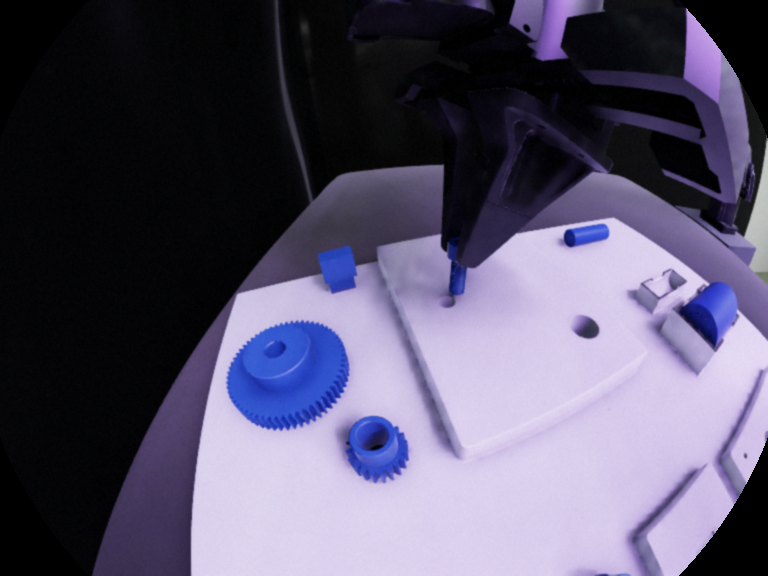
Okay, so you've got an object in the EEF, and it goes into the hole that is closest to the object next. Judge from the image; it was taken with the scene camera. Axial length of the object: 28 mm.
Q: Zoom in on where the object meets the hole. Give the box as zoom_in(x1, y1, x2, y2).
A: zoom_in(410, 240, 510, 340)
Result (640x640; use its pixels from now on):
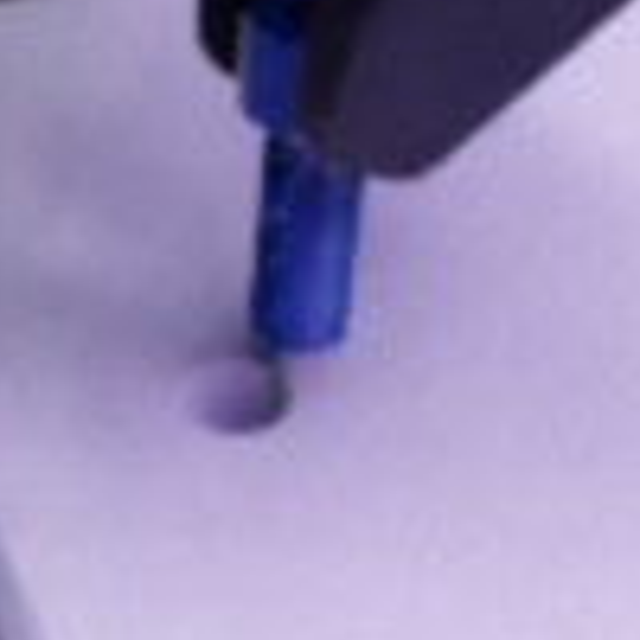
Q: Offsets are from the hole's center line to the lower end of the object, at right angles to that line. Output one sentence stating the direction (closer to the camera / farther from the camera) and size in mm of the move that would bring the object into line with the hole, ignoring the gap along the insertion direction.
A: Move it 6 mm closer to the camera.
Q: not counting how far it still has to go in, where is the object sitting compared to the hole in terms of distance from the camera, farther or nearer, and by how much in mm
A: farther, 6 mm
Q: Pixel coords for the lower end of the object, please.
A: x=298, y=327
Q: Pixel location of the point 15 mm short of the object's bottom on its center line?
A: x=311, y=167
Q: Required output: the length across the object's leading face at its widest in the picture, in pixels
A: 100 px
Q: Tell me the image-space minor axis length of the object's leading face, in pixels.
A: 57 px
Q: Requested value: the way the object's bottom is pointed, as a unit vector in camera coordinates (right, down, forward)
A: [0.07, 0.83, 0.56]
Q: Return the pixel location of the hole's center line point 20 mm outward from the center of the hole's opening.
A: x=239, y=185
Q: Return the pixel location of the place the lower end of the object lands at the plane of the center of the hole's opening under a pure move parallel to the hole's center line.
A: x=296, y=352
